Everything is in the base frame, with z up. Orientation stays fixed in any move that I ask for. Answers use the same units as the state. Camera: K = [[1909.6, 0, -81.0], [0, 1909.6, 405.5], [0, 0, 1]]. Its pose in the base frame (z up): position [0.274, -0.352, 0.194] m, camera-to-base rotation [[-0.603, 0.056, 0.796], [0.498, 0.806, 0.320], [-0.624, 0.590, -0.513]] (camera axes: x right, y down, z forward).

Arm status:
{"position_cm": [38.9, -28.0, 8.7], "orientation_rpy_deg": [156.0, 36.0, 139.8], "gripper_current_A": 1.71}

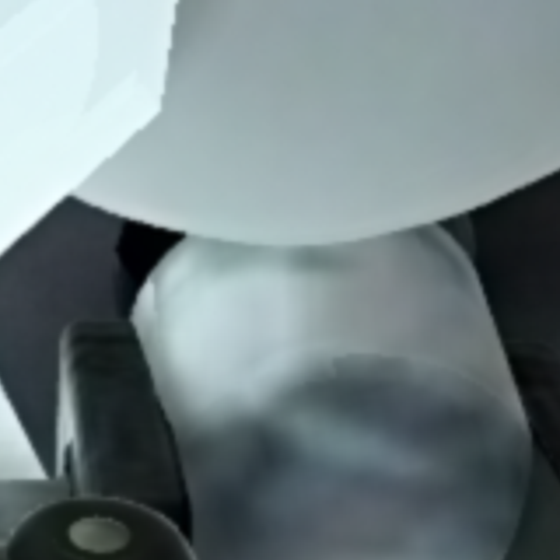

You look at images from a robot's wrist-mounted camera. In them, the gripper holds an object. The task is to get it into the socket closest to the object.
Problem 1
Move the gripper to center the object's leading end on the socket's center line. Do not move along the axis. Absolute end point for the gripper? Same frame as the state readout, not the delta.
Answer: [39.0, -27.8, 8.7]
